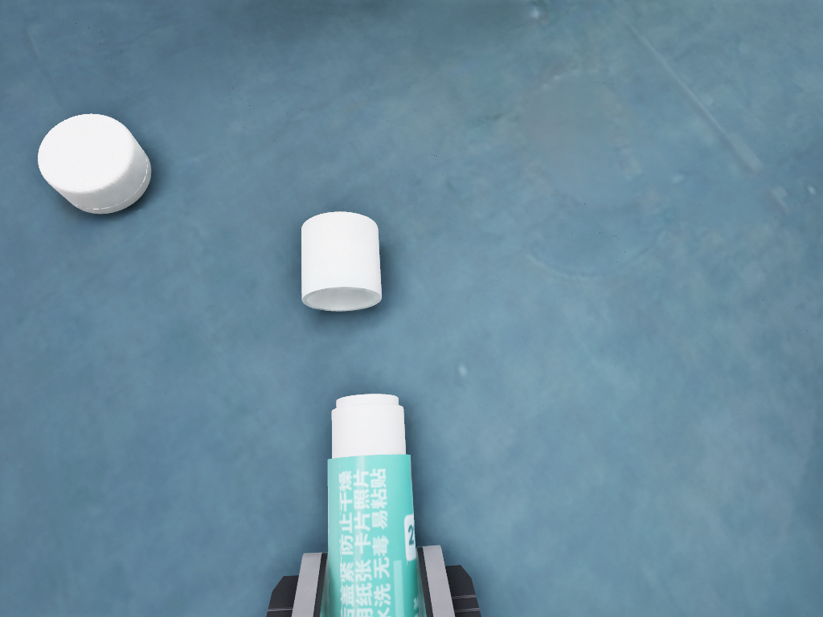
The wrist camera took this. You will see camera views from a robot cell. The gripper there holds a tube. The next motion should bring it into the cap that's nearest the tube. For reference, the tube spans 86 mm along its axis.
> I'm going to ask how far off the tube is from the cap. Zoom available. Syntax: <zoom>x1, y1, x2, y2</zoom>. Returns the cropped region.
<zoom>100, 140, 540, 580</zoom>
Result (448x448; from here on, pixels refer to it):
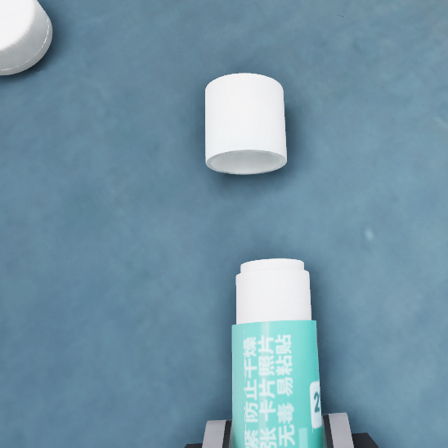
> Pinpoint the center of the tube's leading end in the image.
(272, 264)
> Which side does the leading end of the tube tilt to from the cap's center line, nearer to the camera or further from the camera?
Further
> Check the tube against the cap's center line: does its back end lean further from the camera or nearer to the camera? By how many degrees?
2° nearer
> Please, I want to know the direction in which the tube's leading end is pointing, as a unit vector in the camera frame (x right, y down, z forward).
[-0.06, -0.95, 0.32]
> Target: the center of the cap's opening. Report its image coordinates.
(246, 163)
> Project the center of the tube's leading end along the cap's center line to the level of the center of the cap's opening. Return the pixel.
(268, 162)
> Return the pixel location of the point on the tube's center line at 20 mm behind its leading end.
(274, 334)
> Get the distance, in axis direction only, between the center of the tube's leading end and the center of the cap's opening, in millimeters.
32
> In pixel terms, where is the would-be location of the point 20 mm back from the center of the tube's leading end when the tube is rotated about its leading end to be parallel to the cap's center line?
(275, 334)
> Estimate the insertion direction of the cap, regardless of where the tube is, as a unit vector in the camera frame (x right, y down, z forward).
[-0.07, -0.96, 0.28]
